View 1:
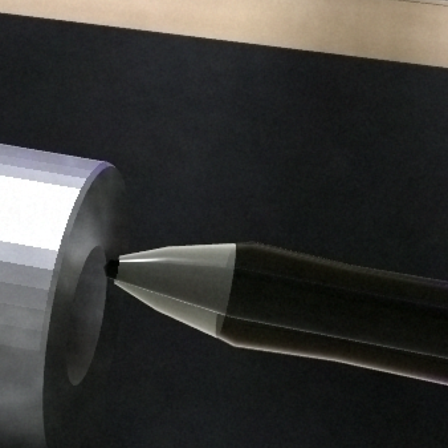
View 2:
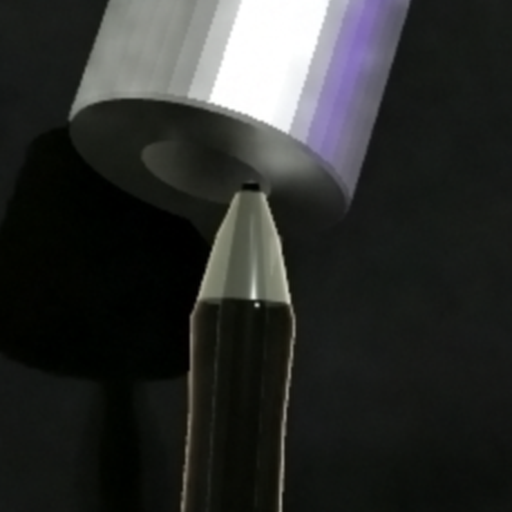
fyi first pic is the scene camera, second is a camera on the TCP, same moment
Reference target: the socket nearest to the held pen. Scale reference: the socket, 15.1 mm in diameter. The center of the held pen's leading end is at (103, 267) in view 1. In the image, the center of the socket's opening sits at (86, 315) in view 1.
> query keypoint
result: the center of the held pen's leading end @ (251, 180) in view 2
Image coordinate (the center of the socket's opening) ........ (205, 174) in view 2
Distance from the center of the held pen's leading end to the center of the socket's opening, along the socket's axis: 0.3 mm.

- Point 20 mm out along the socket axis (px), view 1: (266, 347)
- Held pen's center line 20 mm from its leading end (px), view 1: (284, 302)
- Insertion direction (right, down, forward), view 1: [-0.96, -0.17, 0.21]
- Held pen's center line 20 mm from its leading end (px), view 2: (240, 361)
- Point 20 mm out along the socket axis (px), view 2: (152, 339)
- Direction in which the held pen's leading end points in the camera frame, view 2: [0.06, -1.00, -0.02]
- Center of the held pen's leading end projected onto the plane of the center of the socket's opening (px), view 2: (251, 178)
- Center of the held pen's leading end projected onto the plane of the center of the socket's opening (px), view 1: (100, 267)
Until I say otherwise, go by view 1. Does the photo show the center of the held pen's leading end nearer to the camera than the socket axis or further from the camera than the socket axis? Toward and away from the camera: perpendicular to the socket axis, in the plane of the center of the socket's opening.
Further
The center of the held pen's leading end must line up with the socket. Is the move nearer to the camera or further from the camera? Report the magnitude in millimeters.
Nearer, 2.5 mm
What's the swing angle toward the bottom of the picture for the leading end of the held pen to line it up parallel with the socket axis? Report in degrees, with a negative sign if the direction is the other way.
1
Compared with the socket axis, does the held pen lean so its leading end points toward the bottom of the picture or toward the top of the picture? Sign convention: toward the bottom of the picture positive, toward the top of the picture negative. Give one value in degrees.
-1
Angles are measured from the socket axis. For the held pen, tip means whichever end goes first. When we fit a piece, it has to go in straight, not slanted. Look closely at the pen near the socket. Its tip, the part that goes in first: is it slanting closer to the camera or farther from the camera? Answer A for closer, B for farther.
A
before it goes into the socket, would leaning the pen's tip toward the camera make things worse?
yes
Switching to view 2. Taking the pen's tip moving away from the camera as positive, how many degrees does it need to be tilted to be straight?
10°
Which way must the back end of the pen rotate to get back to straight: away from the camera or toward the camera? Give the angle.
Toward the camera, 10°
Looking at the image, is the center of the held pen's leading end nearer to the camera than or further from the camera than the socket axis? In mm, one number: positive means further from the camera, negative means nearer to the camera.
-3.1
